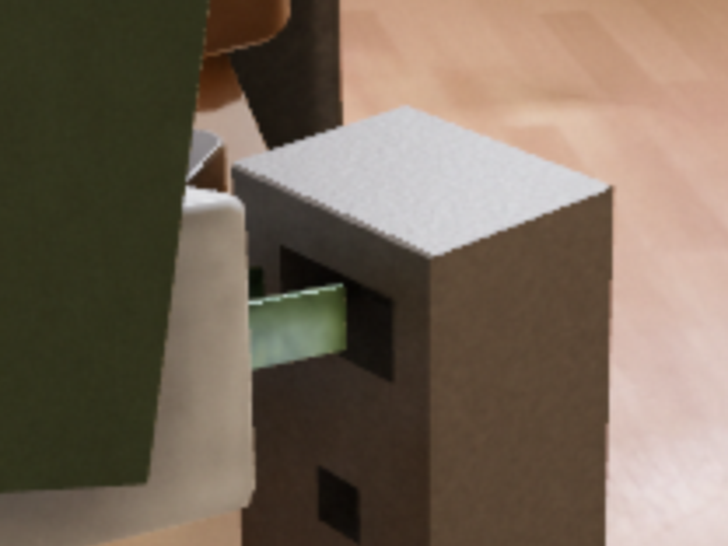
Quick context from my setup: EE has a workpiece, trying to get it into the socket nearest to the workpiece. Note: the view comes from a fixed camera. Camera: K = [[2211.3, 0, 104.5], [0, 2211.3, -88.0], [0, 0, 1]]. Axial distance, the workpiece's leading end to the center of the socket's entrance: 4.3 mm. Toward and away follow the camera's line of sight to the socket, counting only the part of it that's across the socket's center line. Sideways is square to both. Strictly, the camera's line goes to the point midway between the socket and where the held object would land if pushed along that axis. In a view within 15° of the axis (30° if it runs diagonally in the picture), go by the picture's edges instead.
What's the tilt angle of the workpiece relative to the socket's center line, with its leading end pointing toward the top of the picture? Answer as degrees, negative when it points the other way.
-8.0

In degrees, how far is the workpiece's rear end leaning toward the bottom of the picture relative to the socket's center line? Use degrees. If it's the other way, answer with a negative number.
-8.0

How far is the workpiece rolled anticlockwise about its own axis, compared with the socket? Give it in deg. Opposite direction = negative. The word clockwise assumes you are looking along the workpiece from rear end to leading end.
11.5

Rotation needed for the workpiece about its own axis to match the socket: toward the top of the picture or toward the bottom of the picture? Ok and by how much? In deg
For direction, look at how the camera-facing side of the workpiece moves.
11.5° down

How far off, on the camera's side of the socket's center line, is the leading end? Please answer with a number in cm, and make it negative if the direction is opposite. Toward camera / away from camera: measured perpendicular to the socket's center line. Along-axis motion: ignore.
0.09

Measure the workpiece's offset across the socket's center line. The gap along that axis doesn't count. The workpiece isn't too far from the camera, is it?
No, it isn't.

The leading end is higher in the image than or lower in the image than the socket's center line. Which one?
higher

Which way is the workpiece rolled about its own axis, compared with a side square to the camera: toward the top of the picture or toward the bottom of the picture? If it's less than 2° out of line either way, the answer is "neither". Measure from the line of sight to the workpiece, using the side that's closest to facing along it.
down
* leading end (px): (301, 306)
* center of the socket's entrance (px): (335, 312)
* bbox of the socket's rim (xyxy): [279, 244, 393, 385]
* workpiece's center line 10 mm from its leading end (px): (220, 321)
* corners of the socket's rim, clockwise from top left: (279, 244), (393, 300), (393, 385), (281, 324)
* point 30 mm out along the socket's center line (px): (93, 407)
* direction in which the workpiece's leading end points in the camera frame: [0.83, -0.05, 0.56]
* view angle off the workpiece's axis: 52.4°
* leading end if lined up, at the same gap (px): (303, 325)
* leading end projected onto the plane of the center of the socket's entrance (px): (333, 294)
